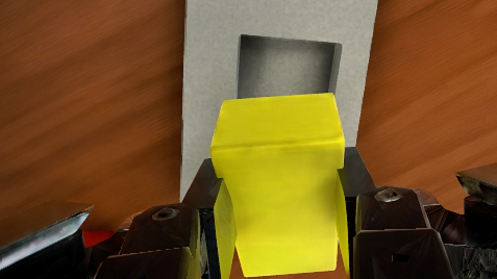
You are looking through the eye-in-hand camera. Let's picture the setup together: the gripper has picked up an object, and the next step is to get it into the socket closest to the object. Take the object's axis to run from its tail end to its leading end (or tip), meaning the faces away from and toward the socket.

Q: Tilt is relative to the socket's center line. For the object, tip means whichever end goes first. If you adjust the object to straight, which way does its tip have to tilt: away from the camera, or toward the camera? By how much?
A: Away from the camera, 4 degrees

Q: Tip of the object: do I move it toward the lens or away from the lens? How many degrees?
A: Away from the lens, 4°

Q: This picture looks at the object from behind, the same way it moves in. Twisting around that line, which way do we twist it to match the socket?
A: Clockwise.

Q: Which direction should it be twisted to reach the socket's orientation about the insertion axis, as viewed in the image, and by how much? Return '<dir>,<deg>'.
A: clockwise,9

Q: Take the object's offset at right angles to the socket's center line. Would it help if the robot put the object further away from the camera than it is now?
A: No
